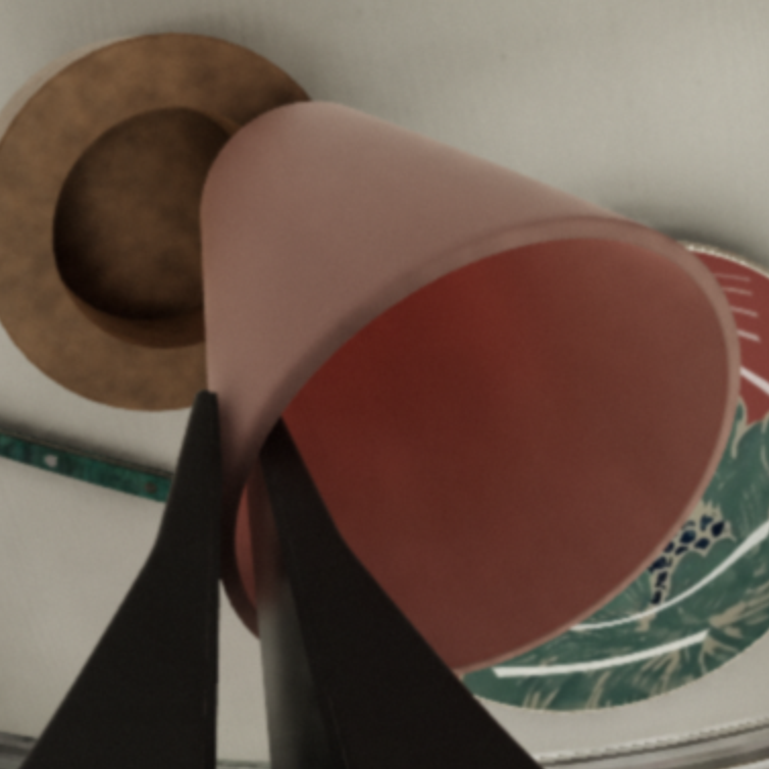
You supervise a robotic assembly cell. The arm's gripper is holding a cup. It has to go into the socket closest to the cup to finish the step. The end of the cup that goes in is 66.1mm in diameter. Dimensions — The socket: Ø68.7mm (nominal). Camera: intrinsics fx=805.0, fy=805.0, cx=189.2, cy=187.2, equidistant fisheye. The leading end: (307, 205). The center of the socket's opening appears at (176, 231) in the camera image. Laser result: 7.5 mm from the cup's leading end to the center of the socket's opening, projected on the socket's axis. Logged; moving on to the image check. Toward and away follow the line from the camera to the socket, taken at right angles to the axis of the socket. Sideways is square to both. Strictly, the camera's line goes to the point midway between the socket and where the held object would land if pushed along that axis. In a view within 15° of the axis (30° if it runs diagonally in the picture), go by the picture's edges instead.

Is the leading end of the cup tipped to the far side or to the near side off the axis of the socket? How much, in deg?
Far side, 5°
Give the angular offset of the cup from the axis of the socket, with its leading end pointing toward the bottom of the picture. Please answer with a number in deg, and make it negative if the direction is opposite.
-13
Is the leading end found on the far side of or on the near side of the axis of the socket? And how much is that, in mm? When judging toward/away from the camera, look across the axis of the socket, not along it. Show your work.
Leading end at (307, 205), socket at (176, 231)
Gap along the axis ≈ 7.5 mm
Pushed straight in, it lands at (295, 201)
Its miss has a component of 91.1 px to the far side
Scale that way ≈ 3.24 px/mm
Offset = 91.1 / 3.24 = 28.1 mm
Answer: Far side, 28.1 mm
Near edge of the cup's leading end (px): (217, 153)
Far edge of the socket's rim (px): (274, 281)
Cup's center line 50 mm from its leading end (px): (360, 280)
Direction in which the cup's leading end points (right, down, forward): [-0.11, -0.32, 0.94]
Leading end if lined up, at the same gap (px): (183, 237)
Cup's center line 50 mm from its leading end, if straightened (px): (401, 245)
